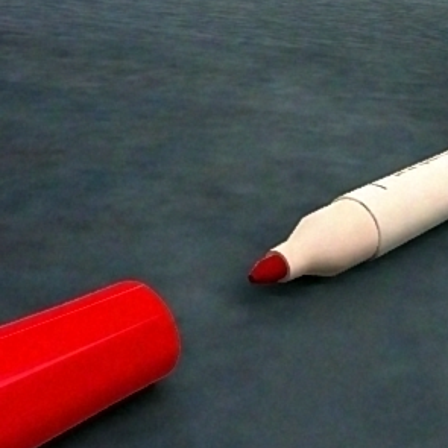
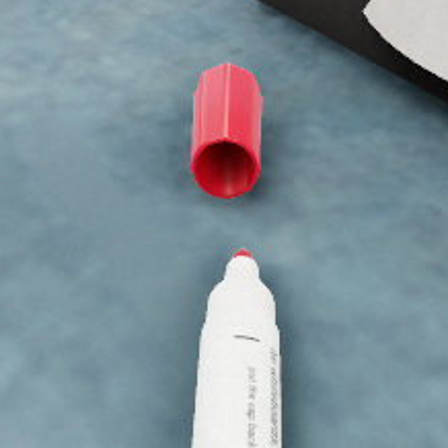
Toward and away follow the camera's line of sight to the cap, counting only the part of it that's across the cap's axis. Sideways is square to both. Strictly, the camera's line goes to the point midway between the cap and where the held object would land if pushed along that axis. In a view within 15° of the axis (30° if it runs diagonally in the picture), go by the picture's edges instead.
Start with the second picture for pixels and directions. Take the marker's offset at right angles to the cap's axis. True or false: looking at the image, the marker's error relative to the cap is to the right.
True

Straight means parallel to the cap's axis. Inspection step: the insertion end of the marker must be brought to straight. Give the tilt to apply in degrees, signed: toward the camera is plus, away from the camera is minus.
2°

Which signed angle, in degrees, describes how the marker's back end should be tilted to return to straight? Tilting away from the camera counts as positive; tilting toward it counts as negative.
+2°

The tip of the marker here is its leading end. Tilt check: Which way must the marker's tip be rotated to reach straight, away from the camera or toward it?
The tip must be rotated 2° toward the camera.

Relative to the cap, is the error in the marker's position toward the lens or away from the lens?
Away from the lens

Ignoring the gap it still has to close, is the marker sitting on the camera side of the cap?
No

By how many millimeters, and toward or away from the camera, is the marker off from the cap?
3.3 mm away from the camera.
